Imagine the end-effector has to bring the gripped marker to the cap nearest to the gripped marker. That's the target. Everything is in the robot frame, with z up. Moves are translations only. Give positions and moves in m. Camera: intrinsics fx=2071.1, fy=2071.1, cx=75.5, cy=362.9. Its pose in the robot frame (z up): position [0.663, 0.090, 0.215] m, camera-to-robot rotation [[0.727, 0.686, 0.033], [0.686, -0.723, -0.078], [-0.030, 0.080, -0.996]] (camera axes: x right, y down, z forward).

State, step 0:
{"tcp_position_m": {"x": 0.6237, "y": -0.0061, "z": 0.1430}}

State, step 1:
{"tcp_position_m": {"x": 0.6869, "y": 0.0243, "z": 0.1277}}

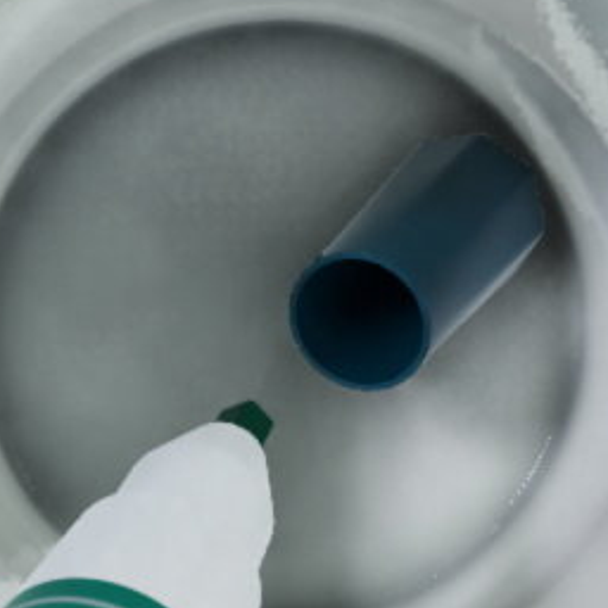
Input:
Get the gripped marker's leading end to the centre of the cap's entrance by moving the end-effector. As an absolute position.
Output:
{"x": 0.6915, "y": 0.0372, "z": 0.1020}

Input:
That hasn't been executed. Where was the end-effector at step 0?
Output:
{"x": 0.6237, "y": -0.0061, "z": 0.1430}
